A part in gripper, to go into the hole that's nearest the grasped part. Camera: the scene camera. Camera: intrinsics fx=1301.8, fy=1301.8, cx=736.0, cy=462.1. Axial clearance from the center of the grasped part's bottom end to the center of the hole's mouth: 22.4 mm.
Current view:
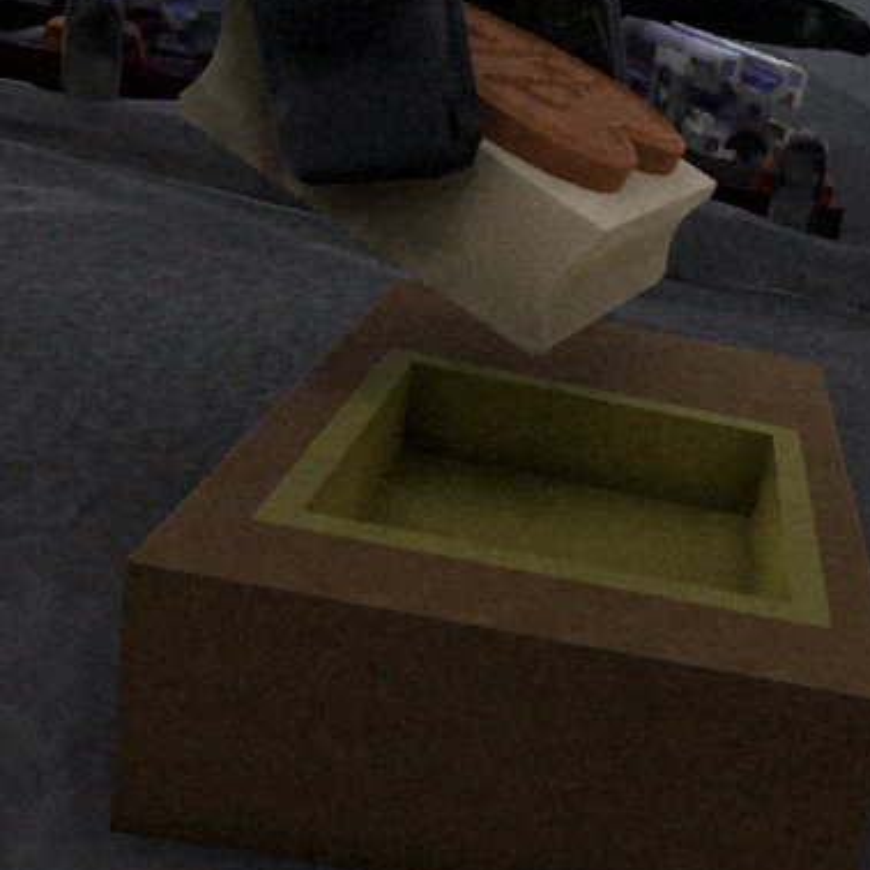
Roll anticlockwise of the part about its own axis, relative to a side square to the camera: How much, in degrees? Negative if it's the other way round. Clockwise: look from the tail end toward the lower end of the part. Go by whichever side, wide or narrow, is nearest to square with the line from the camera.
-18.3

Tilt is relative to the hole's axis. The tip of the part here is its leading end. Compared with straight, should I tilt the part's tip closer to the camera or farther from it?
Closer to the camera.

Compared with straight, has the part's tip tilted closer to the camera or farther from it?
Farther from the camera.

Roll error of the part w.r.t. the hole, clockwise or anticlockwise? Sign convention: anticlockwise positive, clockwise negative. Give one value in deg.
-14.2

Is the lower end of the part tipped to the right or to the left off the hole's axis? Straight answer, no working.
left

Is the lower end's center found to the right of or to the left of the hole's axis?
left

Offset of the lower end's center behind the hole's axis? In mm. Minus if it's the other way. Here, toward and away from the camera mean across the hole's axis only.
27.6
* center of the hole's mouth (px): [576, 466]
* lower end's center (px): [448, 208]
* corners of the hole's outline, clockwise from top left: [412, 361], [772, 434], [792, 603], [302, 510]
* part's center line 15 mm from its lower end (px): [498, 110]
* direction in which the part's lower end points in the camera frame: [-0.52, 0.77, 0.38]
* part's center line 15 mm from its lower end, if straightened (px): [464, 94]
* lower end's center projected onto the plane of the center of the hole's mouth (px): [426, 366]
